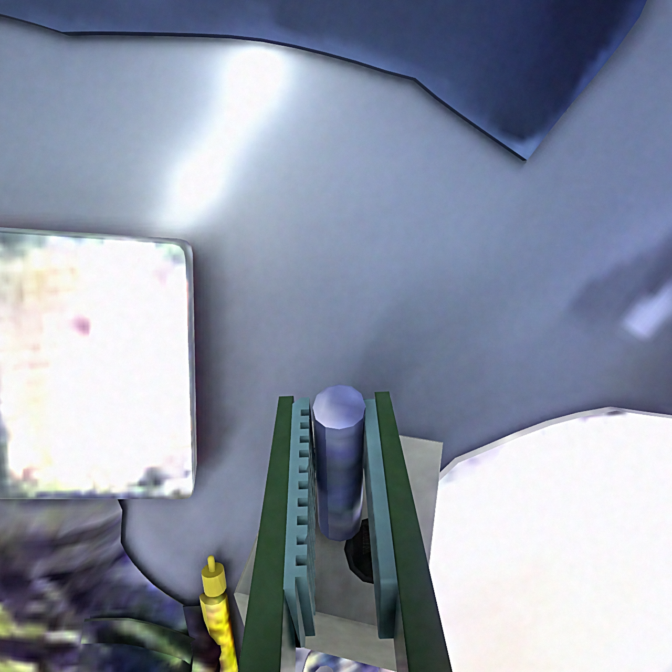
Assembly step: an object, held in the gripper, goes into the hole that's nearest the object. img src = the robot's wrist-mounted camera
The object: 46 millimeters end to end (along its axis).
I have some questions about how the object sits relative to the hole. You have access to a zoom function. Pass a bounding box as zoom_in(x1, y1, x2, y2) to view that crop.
zoom_in(220, 390, 460, 630)
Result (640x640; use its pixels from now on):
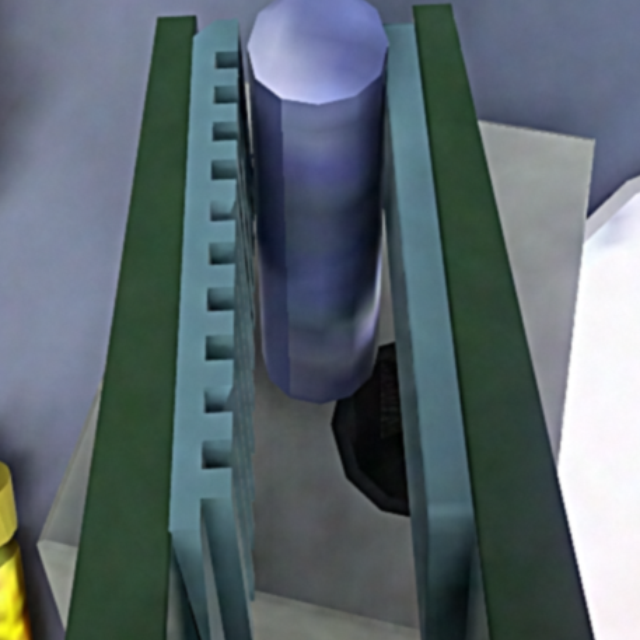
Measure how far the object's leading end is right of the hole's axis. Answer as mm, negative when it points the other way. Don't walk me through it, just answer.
-10.9
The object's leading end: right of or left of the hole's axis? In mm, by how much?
Left, 10.9 mm
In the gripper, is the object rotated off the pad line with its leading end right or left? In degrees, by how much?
Left, 1.3°
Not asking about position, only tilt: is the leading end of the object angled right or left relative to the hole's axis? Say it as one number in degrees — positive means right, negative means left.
-0.8
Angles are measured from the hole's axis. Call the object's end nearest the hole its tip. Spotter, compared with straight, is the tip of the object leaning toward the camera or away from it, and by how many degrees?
Toward the camera, 3.6°
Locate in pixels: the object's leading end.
(320, 355)
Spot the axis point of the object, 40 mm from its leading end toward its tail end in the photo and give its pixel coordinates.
(315, 81)
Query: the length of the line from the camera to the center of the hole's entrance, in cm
17.1 cm
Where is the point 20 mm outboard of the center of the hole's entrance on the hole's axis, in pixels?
(425, 321)
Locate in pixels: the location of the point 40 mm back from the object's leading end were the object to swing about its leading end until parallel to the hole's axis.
(307, 102)
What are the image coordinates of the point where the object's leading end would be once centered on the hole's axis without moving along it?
(424, 352)
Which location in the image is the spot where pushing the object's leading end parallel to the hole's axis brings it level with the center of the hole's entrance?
(324, 426)
